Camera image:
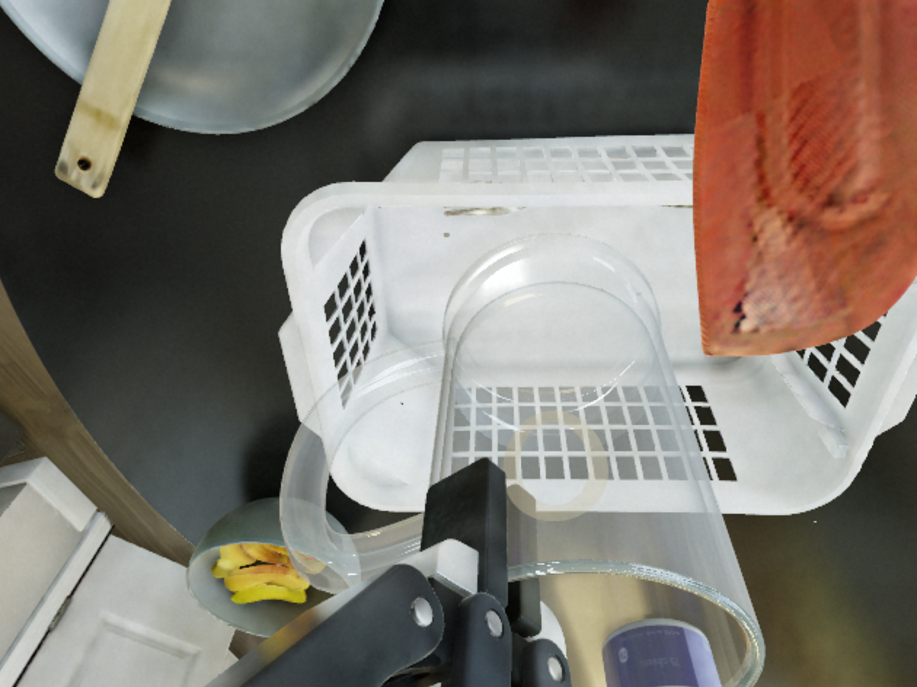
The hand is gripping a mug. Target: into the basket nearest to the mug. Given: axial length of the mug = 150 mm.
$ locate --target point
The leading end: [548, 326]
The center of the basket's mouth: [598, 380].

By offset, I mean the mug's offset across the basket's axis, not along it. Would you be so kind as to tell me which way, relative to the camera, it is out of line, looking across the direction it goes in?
Toward the camera

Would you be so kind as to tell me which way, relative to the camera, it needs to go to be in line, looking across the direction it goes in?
Away from the camera

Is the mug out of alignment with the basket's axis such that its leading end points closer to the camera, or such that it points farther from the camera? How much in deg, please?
1° closer

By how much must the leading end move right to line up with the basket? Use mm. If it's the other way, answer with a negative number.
17.9
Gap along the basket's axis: 2.5 mm
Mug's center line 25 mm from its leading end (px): [551, 360]
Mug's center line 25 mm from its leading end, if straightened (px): [552, 359]
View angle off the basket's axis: 40°

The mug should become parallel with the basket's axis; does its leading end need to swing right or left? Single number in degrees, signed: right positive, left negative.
-1
